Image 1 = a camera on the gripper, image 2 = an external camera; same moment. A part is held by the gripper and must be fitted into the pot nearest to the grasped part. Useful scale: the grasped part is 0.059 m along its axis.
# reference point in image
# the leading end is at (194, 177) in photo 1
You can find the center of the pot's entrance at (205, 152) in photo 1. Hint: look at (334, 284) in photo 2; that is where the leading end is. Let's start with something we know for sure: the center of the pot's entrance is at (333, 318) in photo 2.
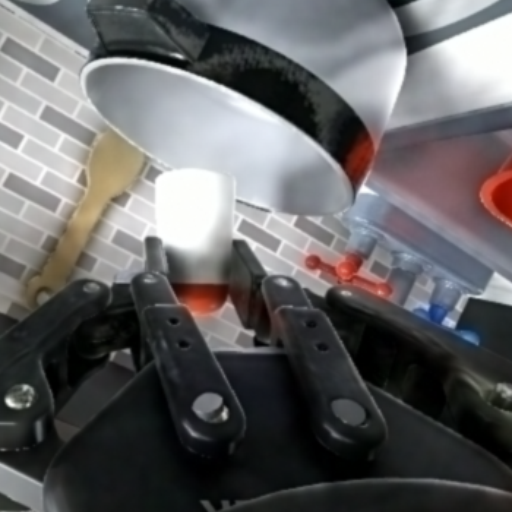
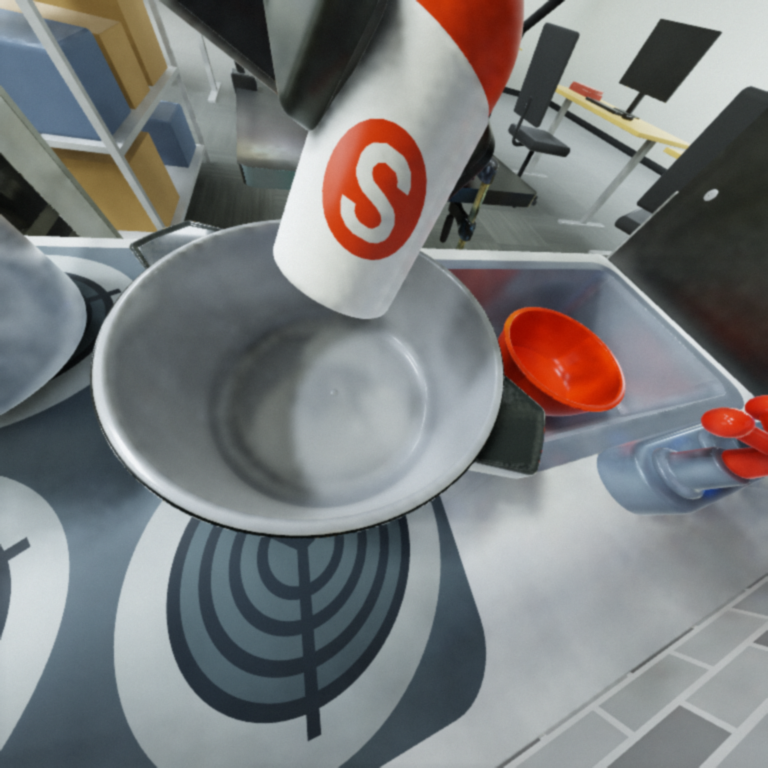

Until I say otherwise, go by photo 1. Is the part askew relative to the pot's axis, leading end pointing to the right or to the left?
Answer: Left
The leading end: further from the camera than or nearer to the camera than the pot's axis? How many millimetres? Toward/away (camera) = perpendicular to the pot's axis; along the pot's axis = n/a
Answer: Nearer, 1.3 mm
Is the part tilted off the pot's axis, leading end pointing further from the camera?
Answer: Yes
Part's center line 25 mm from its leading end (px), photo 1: (194, 235)
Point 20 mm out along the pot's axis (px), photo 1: (184, 192)
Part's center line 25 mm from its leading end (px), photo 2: (375, 189)
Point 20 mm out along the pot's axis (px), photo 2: (333, 264)
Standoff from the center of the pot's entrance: 12.6 mm
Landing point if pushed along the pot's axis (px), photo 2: (334, 315)
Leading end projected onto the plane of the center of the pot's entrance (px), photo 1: (208, 152)
